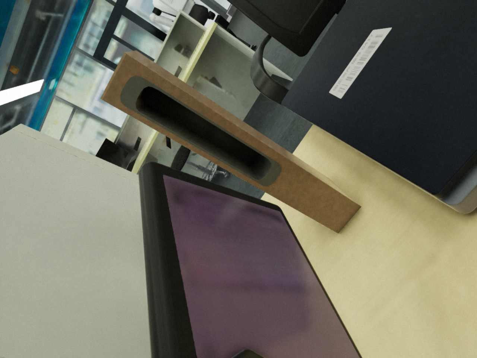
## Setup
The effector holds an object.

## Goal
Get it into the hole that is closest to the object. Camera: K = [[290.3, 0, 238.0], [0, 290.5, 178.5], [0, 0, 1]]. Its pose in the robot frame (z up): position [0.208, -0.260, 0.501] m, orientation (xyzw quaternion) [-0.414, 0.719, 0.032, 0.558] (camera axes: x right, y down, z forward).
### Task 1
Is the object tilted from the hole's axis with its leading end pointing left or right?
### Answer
left
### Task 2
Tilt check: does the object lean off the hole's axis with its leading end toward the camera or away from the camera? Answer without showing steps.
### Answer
toward
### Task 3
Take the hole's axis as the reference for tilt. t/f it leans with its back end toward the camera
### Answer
false
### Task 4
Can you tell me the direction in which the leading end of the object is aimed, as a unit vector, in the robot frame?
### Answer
[0.96, 0.10, 0.25]
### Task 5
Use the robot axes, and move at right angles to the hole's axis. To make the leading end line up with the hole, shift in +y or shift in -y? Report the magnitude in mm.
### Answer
13.1 mm -y
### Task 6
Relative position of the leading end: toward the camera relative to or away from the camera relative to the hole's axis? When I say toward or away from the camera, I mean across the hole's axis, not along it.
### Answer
away
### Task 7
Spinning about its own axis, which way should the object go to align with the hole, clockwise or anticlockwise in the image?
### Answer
It should go clockwise.
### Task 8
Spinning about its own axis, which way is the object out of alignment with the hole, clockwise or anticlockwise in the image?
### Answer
It's out anticlockwise.
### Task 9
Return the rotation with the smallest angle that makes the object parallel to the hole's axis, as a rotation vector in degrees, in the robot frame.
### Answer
[-4, 14, 11]
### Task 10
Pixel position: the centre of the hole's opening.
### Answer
[209, 137]
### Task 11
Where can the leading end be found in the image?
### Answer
[218, 190]
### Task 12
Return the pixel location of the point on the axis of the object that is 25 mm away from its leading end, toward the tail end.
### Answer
[233, 228]
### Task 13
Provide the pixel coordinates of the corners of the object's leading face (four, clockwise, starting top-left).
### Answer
[146, 157], [278, 204], [269, 213], [138, 171]
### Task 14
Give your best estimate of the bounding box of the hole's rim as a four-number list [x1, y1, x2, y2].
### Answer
[137, 87, 269, 179]
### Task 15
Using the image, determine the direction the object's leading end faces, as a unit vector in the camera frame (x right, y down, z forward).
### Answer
[-0.29, -0.65, 0.70]
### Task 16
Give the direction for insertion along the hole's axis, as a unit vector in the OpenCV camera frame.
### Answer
[-0.20, -0.41, 0.89]
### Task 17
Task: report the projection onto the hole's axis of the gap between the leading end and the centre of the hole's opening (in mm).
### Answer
35.9
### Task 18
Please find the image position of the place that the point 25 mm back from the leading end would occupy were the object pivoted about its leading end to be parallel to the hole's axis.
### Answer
[227, 216]
